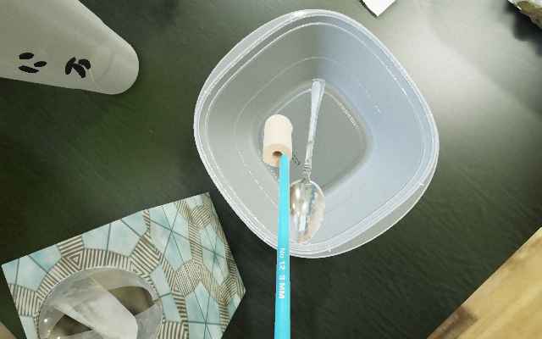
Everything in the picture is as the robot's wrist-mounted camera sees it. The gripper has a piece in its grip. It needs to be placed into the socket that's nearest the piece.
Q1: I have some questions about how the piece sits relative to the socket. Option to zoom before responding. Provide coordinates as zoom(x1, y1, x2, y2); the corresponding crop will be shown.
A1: zoom(240, 110, 340, 210)
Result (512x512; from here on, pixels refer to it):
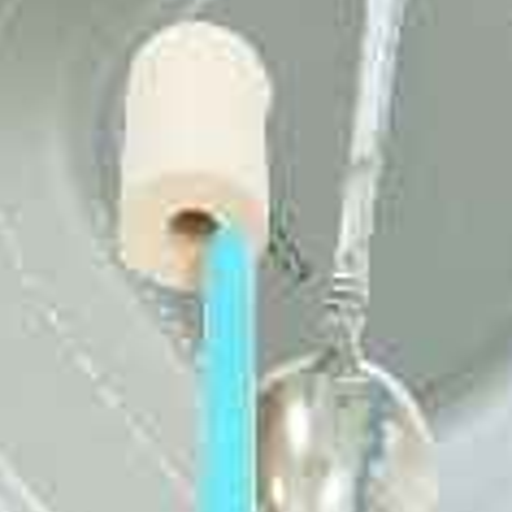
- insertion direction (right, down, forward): [0.03, -0.62, 0.78]
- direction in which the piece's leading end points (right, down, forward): [0.04, -0.65, 0.76]
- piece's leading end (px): [229, 243]
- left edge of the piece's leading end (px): [206, 243]
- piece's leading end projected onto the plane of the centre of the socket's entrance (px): [229, 234]
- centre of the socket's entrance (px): [193, 231]
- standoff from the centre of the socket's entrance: 2.2 mm
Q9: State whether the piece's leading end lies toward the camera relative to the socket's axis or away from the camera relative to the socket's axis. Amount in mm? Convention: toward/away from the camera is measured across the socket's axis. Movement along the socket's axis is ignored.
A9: away, 0.5 mm
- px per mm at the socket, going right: 6.4
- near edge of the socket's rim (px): [193, 209]
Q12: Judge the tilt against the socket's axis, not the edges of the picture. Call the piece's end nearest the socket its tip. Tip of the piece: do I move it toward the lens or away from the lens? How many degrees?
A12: Away from the lens, 2.1°
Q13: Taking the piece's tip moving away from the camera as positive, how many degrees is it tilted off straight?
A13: -2.1°
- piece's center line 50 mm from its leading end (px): [226, 480]
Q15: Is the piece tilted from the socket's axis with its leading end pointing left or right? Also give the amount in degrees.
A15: right, 0.8 degrees
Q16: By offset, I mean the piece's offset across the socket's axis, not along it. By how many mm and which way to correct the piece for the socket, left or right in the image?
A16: 5.7 mm left
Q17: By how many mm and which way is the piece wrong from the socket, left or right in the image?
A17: 5.7 mm right
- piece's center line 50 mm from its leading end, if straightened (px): [232, 470]
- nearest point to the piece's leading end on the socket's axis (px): [192, 240]
